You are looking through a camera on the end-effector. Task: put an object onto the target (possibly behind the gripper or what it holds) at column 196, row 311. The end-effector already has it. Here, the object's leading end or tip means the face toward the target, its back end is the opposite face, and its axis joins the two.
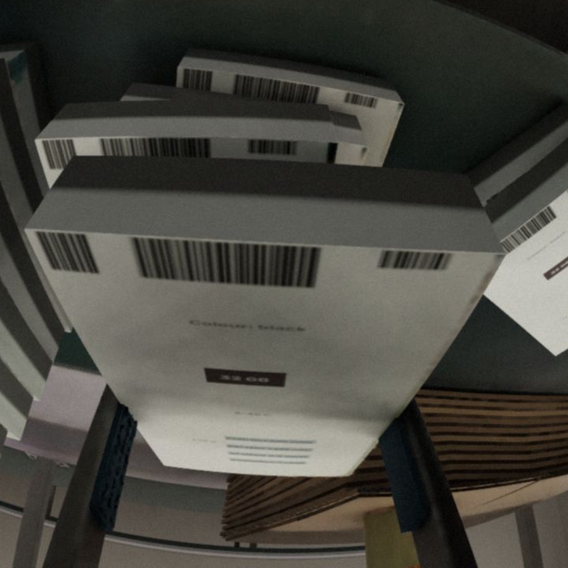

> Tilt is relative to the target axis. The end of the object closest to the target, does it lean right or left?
It leans right.
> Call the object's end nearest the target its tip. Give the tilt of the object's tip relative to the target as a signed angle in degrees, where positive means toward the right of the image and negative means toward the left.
+1.7°
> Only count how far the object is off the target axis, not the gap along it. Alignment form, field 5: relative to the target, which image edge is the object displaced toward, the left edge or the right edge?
Right edge
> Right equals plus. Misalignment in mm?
24.7 mm
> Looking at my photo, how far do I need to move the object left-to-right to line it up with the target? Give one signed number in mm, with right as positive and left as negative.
-24.7 mm
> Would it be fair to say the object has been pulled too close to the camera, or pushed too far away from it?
pulled
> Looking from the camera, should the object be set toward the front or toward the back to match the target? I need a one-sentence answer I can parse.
It should be set toward the back.
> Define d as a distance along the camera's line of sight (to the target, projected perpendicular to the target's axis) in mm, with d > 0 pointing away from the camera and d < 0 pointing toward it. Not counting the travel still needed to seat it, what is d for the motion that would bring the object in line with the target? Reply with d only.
11.0
